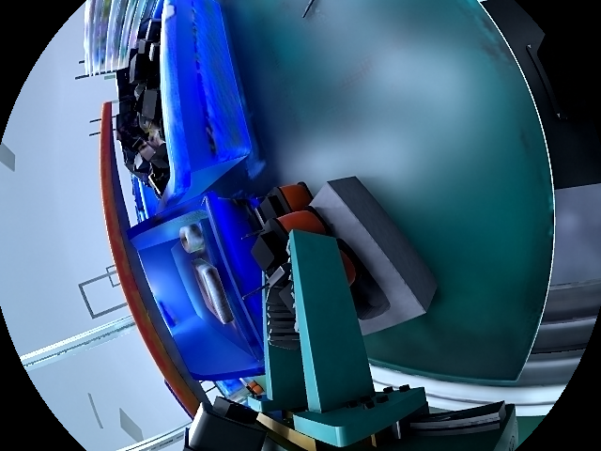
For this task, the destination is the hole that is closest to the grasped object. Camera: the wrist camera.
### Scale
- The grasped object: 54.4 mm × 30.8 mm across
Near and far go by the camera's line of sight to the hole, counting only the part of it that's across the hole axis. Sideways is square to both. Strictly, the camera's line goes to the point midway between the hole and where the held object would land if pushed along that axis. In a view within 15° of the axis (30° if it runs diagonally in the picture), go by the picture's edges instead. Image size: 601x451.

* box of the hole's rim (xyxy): [317, 238, 389, 319]
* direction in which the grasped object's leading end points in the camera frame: [0.69, -0.28, 0.67]
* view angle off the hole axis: 44 degrees
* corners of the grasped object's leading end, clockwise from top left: (309, 202), (365, 273), (336, 292), (289, 229)

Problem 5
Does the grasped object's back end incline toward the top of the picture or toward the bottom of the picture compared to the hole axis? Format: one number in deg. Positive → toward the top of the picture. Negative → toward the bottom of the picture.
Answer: -1

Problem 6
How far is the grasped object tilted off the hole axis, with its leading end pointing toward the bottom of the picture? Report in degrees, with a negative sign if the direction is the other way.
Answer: -1
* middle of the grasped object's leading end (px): (323, 249)

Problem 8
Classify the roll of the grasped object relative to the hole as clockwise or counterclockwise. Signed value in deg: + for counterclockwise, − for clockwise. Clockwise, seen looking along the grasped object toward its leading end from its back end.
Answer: 0
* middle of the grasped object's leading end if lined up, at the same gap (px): (347, 285)
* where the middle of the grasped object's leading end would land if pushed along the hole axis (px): (328, 246)

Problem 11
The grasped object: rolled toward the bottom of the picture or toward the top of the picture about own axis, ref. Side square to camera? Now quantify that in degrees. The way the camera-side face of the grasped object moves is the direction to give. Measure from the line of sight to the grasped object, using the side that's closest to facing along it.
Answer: up, 9 degrees
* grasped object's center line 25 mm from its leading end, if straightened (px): (294, 265)
